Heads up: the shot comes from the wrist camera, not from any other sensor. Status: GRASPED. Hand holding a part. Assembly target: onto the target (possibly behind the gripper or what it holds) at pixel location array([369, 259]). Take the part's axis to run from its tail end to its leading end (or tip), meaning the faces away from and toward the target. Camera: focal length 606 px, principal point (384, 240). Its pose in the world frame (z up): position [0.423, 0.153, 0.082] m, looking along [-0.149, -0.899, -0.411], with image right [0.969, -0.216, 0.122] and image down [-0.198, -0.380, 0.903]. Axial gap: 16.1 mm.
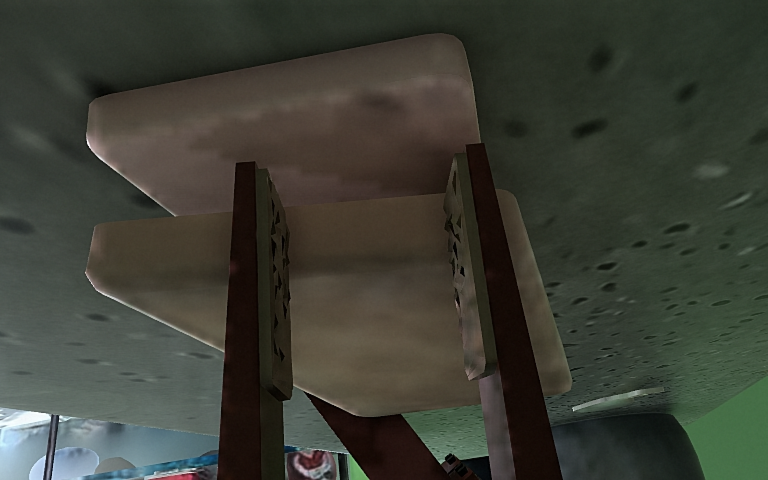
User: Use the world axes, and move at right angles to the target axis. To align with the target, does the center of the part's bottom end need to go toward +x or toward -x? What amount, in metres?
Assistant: 0.004 m -x

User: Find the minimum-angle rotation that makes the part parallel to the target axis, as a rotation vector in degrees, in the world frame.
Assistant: [8, 0, 0]

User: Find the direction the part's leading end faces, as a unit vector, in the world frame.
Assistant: [0.00, -0.14, -0.99]

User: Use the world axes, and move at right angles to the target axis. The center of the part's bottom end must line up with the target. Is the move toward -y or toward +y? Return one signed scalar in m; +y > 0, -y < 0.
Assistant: 0.000

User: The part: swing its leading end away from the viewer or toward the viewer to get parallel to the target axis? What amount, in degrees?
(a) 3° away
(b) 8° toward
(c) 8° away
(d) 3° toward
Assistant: b

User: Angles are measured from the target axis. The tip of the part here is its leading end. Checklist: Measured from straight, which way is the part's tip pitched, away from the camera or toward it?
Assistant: The tip is pitched 8° away from the camera.

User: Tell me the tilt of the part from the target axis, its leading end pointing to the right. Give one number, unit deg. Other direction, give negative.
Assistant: +1

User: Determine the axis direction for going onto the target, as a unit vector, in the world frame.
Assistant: [0.00, 0.00, -1.00]
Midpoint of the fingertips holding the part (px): (363, 184)
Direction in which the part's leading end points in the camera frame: [-0.09, -0.84, 0.53]
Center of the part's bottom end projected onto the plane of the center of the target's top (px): (383, 257)
